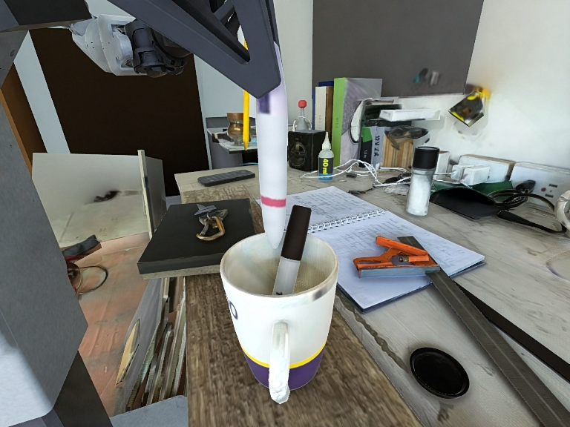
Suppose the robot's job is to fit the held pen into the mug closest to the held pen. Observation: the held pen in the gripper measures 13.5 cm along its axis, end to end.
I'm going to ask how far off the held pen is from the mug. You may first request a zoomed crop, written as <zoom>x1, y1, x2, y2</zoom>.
<zoom>190, 140, 370, 320</zoom>
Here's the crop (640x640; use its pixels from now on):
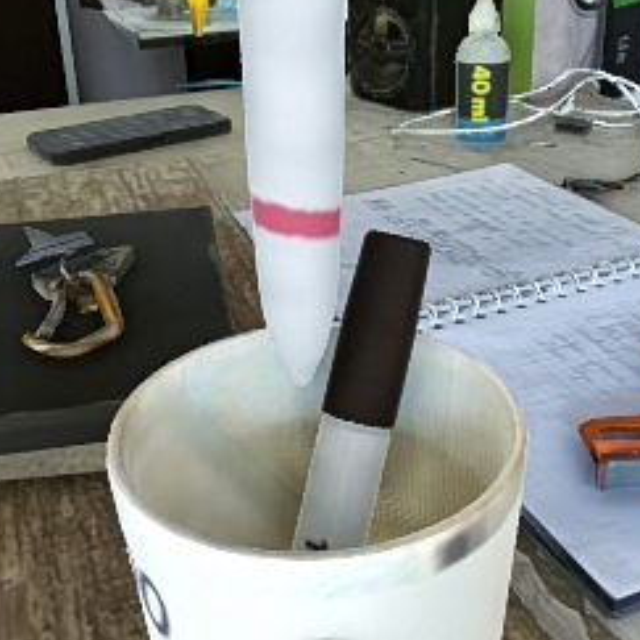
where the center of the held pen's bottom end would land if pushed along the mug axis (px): [301, 390]
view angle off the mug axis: 57.3 degrees
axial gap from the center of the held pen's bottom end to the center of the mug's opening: 1 mm
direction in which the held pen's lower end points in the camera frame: [-0.01, 0.77, 0.64]
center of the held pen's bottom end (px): [301, 385]
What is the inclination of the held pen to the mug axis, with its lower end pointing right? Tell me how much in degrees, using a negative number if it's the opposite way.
-0.9
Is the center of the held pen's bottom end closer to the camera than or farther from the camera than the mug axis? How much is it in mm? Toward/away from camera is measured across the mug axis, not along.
12 mm farther
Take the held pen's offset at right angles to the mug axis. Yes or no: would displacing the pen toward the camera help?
Yes
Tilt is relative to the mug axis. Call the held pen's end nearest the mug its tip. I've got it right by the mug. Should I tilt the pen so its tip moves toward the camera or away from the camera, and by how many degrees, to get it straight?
Tip toward the camera, 16.6°
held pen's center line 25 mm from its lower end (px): [298, 299]
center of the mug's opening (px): [316, 421]
